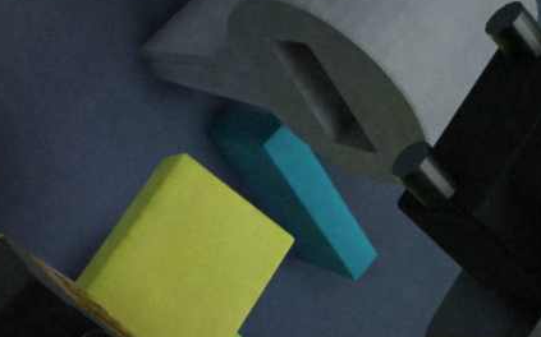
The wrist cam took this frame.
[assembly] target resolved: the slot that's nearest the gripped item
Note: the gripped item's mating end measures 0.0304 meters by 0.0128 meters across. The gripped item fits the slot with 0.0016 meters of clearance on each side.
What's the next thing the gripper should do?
Swing the gripped item's back end 8° left, pivoting on its leading end. Twist it 20° clockwise, as seen from its back end. Shift the gripped item 2.0 mm farther from the camera. Then slide it straight in.
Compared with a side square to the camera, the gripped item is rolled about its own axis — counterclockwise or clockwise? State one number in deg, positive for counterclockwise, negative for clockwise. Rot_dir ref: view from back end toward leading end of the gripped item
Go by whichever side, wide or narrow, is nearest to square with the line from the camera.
-16
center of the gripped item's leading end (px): (230, 196)
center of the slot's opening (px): (322, 96)
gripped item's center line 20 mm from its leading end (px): (177, 275)
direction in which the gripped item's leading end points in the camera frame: [0.52, -0.78, 0.34]
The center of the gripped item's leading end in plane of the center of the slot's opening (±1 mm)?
no
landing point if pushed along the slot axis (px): (324, 93)
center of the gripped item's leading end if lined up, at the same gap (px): (229, 198)
